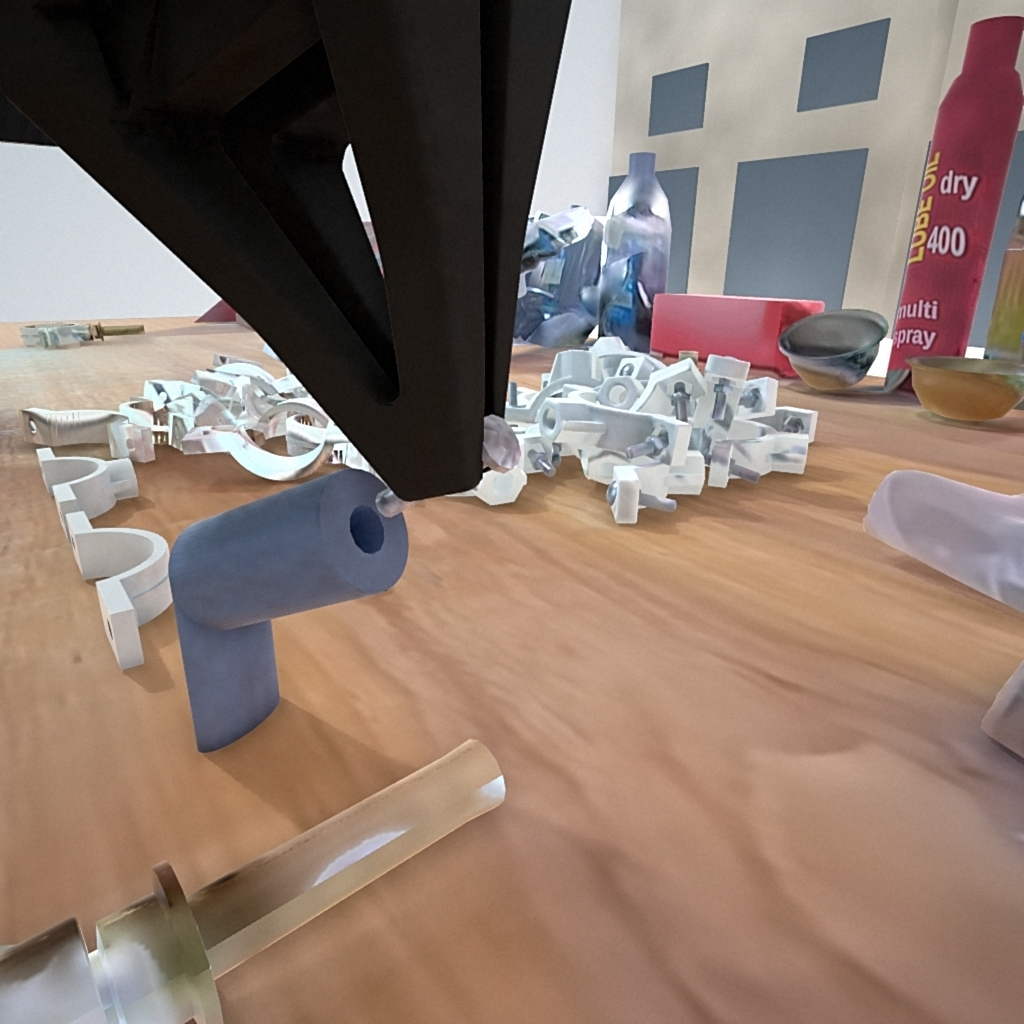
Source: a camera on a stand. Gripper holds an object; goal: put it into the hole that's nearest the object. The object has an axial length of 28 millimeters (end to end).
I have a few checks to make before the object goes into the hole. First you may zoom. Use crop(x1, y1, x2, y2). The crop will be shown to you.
crop(290, 350, 610, 670)
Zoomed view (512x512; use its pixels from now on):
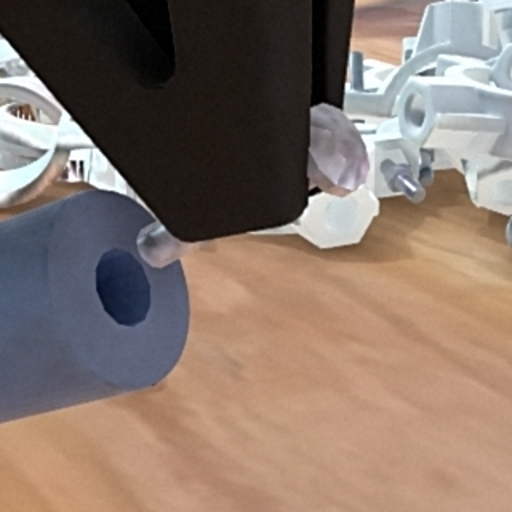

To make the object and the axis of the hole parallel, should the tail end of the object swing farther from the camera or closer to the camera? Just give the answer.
Farther

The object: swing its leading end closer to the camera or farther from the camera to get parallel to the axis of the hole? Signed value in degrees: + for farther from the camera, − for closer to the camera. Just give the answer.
-9

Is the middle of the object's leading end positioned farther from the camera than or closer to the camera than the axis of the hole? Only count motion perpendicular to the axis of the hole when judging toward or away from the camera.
Closer

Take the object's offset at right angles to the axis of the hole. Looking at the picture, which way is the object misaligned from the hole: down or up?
Up

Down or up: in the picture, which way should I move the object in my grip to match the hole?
down
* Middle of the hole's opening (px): (123, 287)
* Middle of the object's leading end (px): (154, 247)
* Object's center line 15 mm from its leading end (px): (251, 194)
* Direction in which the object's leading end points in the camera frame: [-0.73, 0.33, 0.60]
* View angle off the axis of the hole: 50°
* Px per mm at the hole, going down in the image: 9.1
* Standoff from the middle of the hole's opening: 8.5 mm
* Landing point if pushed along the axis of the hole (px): (94, 266)
